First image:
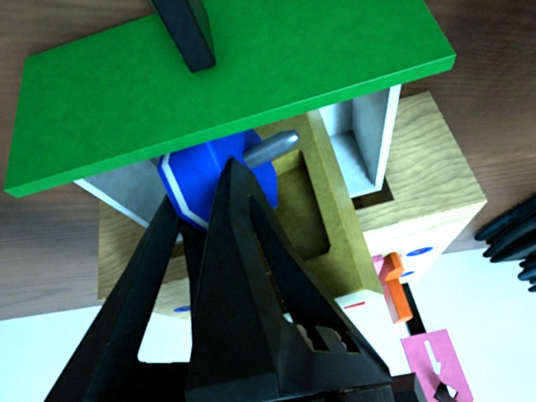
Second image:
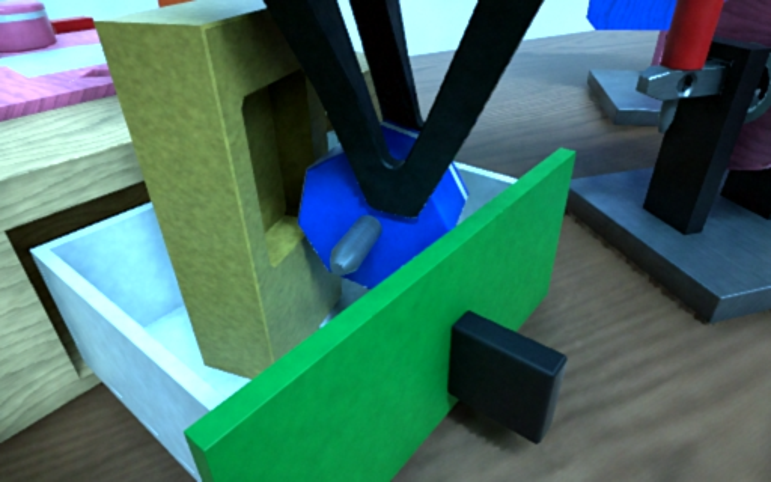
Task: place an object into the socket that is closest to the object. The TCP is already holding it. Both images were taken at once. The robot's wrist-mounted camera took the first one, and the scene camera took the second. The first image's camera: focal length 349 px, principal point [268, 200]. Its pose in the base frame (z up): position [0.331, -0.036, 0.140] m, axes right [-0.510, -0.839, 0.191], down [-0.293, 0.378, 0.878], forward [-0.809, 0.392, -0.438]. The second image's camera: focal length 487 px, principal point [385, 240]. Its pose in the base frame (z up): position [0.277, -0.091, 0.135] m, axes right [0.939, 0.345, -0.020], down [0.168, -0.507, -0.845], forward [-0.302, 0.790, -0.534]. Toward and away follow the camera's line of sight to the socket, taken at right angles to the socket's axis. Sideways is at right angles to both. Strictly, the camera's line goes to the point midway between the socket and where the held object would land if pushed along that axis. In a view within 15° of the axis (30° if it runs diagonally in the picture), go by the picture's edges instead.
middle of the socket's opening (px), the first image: [283, 209]
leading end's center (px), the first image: [254, 200]
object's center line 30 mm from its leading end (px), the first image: [209, 160]
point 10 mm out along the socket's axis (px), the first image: [271, 202]
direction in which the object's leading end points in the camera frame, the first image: [0.56, 0.51, 0.66]
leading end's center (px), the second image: [318, 181]
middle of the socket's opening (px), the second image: [287, 169]
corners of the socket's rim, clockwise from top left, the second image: [239, 98], [304, 66], [320, 218], [271, 271]
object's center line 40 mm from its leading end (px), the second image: [439, 230]
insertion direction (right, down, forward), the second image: [-0.94, -0.17, 0.30]
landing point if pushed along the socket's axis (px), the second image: [309, 180]
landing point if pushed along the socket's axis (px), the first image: [258, 202]

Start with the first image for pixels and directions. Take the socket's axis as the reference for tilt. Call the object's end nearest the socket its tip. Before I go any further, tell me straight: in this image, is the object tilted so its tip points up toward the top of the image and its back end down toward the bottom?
No

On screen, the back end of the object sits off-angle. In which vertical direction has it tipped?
Up

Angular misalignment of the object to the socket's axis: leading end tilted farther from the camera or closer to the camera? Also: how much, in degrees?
closer, 12°

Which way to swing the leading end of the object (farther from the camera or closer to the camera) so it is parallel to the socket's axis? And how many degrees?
farther, 12°

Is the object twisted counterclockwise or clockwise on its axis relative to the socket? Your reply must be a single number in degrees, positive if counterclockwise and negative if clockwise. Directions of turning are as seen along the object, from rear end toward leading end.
-3

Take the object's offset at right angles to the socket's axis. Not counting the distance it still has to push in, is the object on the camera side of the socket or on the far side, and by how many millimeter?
On the far side, 13.7 mm.

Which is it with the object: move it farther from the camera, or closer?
Move it closer to the camera, 13.7 mm.

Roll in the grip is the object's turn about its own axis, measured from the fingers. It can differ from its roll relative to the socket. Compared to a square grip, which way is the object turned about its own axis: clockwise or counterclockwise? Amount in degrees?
clockwise, 1°
